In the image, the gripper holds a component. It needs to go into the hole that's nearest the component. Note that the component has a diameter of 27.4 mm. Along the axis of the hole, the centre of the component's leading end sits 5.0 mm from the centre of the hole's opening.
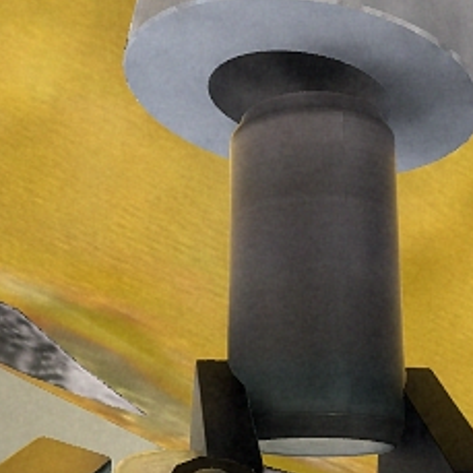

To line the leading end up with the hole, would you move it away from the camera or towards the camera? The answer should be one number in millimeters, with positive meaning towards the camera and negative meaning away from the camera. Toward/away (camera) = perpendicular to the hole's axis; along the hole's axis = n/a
-2.5
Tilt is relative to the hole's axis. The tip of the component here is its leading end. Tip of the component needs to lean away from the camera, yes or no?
Yes
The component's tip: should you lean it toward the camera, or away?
away
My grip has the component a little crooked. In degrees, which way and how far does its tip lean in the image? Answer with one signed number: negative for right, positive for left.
9°
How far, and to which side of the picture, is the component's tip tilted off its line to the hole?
9° to the left
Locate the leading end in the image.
(311,122)
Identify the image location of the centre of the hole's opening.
(298,100)
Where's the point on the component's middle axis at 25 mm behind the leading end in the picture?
(313,264)
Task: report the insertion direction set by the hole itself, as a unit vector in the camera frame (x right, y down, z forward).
[0.18, -0.91, 0.37]
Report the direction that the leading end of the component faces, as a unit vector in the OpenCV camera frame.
[0.02, -0.94, 0.33]
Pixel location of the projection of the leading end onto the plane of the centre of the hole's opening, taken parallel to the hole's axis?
(315,96)
